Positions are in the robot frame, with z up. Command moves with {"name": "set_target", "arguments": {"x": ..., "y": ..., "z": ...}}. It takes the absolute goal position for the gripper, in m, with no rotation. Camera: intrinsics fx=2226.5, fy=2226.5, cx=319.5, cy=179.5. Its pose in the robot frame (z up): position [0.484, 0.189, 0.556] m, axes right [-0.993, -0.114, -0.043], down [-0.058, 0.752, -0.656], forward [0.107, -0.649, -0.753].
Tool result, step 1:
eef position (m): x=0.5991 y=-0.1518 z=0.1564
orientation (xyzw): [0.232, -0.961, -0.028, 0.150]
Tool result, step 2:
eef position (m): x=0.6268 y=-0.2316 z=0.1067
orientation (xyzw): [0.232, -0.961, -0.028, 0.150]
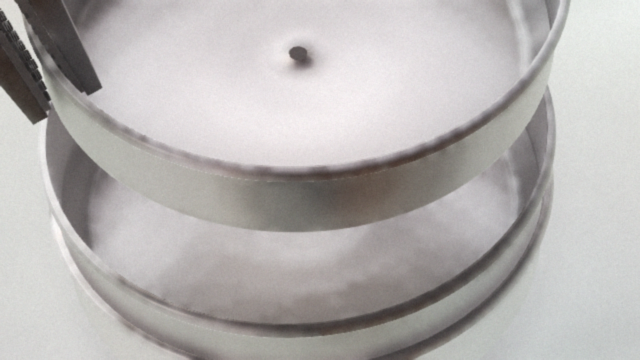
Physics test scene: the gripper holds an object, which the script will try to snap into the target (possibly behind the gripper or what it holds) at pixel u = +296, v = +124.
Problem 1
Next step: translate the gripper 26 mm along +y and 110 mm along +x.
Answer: {"name": "set_target", "arguments": {"x": 0.7368, "y": -0.2056, "z": 0.1067}}
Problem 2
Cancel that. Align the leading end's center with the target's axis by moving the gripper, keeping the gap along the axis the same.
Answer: {"name": "set_target", "arguments": {"x": 0.6276, "y": -0.2245, "z": 0.1067}}
